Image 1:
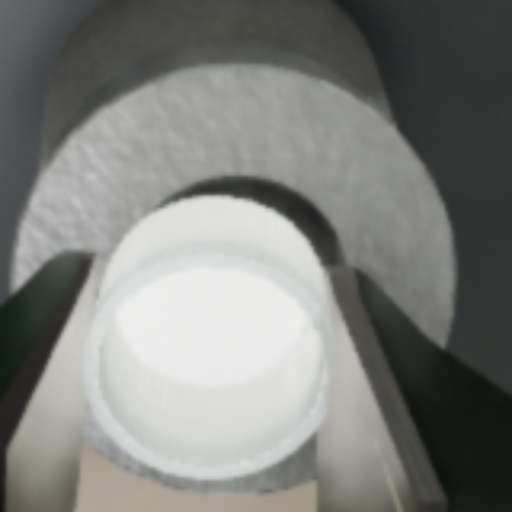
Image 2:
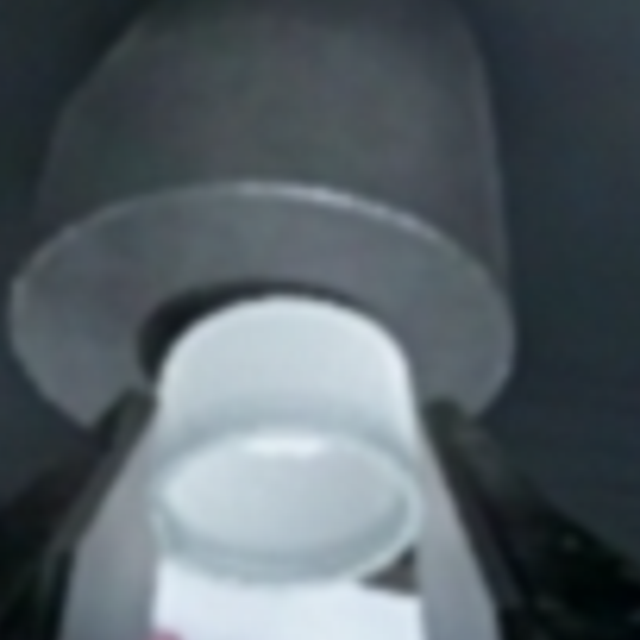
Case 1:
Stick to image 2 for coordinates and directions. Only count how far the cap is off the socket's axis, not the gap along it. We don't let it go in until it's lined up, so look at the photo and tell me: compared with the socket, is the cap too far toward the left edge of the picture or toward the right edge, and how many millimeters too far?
Toward the right edge, 3.0 mm

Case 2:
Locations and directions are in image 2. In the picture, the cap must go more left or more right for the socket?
More left

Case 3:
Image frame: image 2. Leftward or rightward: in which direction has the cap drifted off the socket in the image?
Rightward

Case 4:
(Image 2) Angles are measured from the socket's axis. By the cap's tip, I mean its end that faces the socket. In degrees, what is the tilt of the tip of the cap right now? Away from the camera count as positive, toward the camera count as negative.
+8.5°

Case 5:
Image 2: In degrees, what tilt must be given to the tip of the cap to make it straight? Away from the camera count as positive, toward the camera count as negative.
-8.5°
